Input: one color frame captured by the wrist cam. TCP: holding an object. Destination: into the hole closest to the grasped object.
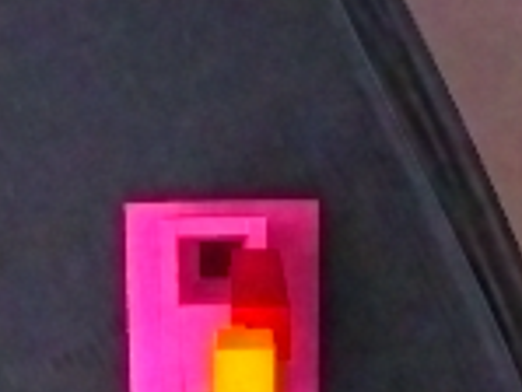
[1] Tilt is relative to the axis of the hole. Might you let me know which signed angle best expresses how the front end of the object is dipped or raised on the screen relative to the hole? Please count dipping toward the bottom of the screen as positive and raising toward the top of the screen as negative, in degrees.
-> -11°

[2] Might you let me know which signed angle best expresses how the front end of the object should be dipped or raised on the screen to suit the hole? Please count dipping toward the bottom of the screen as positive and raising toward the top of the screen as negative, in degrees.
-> +11°

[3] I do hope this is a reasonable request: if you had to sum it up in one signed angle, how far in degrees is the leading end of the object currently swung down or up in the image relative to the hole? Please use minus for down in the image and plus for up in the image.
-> +11°

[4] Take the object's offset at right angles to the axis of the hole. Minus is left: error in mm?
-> 13.3 mm
